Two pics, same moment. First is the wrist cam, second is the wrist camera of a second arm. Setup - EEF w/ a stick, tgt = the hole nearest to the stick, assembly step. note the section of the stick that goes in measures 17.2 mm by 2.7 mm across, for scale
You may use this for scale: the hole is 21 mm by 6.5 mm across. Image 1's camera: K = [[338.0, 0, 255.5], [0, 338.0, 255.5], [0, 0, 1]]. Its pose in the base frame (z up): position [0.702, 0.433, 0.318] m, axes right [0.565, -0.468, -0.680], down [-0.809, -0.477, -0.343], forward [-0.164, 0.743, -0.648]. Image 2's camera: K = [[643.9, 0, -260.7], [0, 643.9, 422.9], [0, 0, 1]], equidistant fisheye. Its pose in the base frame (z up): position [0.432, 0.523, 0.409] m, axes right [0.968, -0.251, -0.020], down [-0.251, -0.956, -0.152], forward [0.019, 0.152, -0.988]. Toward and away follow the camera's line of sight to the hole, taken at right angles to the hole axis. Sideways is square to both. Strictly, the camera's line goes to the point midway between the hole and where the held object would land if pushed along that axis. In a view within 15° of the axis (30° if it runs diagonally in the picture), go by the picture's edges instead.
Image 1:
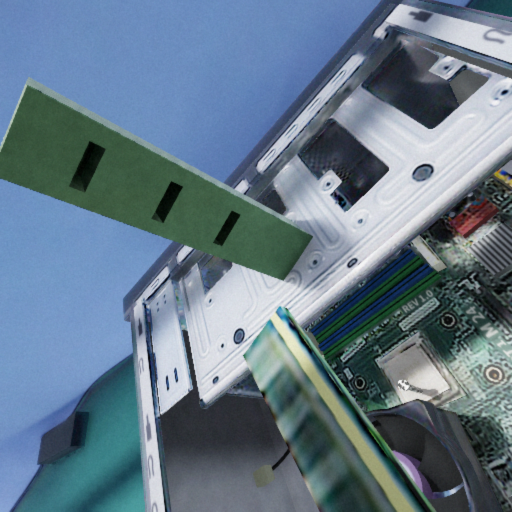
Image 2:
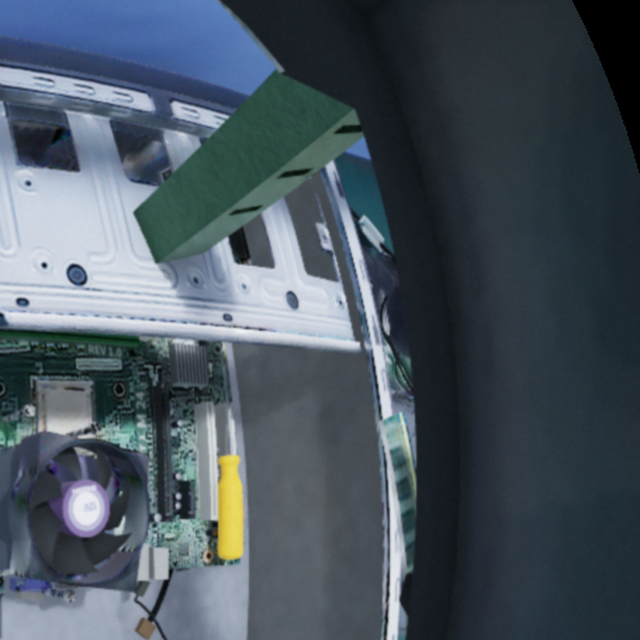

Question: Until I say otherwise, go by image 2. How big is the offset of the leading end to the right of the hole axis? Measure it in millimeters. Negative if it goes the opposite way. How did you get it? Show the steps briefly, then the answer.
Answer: Leading end at [391, 415], hole at [295, 173]
Gap along the axis ≈ 101.1 mm
Pushed straight in, it lands at [303, 168]
Its miss has a component of 9.3 px to the right
Scale that way ≈ 2.18 px/mm
Offset = 9.3 / 2.18 = 4.3 mm
So: 4.3

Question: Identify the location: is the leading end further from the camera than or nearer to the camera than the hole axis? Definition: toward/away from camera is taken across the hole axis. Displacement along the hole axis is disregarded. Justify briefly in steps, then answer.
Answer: Image 2: leading end at [391, 415], hole at [295, 173]
Image 1: leading end at [264, 331], hole at [167, 202]
Let g be the gap along the axis, d the offset away from image 2's camera, and s the offset to the right in image 2
s ≈ 4.3 mm
In image 2 it looks 98.4 mm out along the axis: 0.98 g + 0.22 d = 98.4
In image 1 it looks -0.1 mm across the axis (right is positive): 0.99 d + 0.16 s = -0.1
Solving: g = 100.6 mm, d = -0.8 mm
So: Nearer

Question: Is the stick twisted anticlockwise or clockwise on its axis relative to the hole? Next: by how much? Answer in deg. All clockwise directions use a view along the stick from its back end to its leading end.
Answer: Clockwise, 1°
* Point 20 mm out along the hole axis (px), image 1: [179, 218]
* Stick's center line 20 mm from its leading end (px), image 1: [303, 396]
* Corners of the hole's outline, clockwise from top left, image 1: [171, 180], [183, 186], [163, 223], [151, 218]
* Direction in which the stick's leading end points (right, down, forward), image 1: [-0.40, -0.52, 0.76]
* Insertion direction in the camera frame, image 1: [-0.47, -0.48, 0.74]
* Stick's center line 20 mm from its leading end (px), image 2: [402, 467]
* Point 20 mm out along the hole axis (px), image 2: [316, 218]
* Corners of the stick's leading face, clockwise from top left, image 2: [378, 421], [399, 412], [404, 411], [383, 419]
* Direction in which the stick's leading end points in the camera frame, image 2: [-0.18, -0.96, 0.19]
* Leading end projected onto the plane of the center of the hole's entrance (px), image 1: [161, 196]
